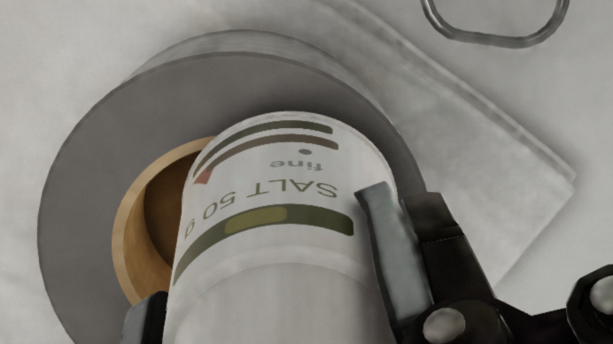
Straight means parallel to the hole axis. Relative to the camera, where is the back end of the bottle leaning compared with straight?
Away from the camera
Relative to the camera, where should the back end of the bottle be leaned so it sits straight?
Toward the camera
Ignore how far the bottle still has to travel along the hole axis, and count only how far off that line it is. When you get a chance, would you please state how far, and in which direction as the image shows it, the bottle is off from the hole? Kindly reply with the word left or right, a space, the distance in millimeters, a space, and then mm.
right 11.1 mm
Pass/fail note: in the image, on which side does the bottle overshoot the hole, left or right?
Right
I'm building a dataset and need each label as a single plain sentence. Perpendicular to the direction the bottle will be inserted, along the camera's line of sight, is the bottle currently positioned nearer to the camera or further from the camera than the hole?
It is positioned nearer to the camera.
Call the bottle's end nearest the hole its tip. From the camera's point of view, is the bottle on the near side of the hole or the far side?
The near side.
